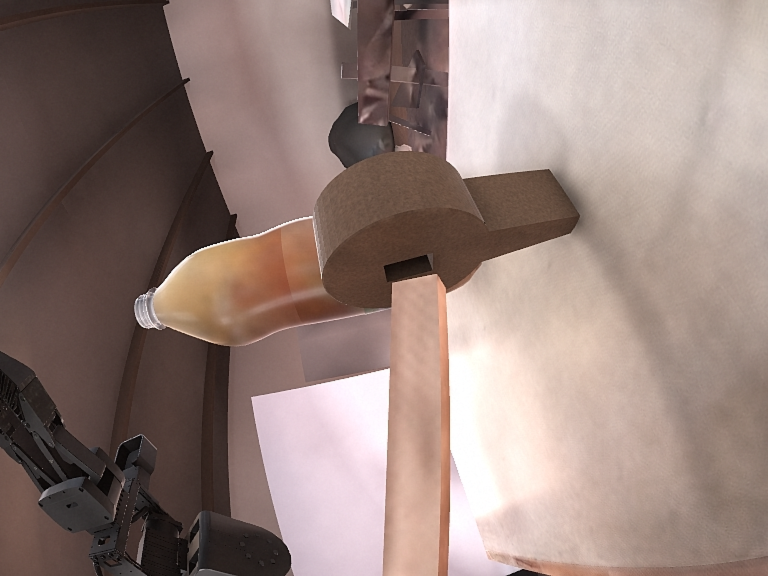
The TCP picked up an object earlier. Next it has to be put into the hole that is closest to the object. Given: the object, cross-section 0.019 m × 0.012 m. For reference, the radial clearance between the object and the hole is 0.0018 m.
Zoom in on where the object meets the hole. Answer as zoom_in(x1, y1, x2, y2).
zoom_in(250, 140, 600, 490)
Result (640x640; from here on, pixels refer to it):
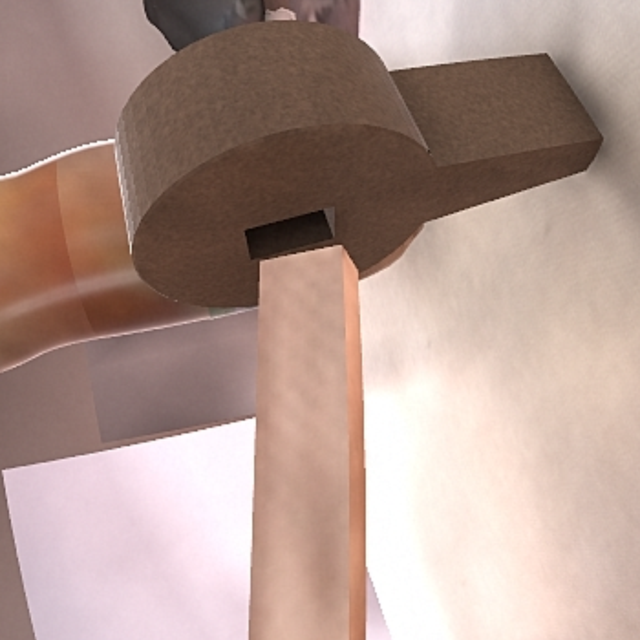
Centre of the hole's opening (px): (291, 234)
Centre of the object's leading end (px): (309, 265)
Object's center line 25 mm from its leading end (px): (310, 371)
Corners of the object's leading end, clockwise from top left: (259, 261), (341, 244), (357, 270), (280, 284)
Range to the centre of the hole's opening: 15.9 cm
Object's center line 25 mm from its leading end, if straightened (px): (342, 368)
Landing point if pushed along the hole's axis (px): (291, 210)
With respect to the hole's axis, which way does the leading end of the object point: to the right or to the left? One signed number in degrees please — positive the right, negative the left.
+15
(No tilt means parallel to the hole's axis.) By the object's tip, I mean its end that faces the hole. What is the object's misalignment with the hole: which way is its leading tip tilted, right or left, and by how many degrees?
Right, 15 degrees
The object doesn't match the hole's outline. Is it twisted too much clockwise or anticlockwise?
anticlockwise
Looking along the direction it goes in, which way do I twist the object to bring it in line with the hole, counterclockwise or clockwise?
Twist it 19° clockwise.
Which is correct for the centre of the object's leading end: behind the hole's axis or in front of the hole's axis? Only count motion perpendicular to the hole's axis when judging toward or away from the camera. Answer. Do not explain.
In front
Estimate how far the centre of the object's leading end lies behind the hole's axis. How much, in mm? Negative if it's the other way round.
-10.8
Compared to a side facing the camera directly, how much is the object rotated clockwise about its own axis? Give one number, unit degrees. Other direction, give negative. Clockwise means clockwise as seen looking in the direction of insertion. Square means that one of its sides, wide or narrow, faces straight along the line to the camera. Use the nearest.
-20
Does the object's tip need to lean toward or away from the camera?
It needs to lean toward the camera.
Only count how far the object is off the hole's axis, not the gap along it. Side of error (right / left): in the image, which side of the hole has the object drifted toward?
Right
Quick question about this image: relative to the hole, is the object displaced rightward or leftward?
It's displaced rightward.
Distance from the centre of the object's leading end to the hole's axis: 10.9 mm
